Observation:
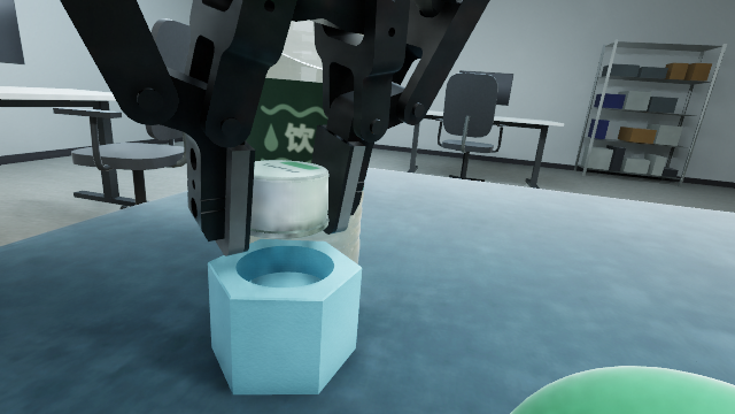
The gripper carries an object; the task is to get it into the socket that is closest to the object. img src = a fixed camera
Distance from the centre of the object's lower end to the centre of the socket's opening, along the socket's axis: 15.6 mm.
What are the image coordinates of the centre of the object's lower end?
x=282, y=222

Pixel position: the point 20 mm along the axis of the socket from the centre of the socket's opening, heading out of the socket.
x=287, y=213

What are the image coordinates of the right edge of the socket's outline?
x=334, y=263

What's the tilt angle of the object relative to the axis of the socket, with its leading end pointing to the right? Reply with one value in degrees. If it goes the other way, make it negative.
0

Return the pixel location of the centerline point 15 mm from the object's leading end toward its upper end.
x=282, y=182

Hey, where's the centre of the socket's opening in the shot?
x=286, y=264

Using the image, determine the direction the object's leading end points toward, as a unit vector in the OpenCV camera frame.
[-0.07, 0.96, 0.28]

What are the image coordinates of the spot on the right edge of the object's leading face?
x=328, y=222

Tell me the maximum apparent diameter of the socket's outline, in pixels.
99

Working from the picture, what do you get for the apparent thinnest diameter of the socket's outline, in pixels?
42

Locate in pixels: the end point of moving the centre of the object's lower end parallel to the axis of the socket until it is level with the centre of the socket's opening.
x=281, y=261
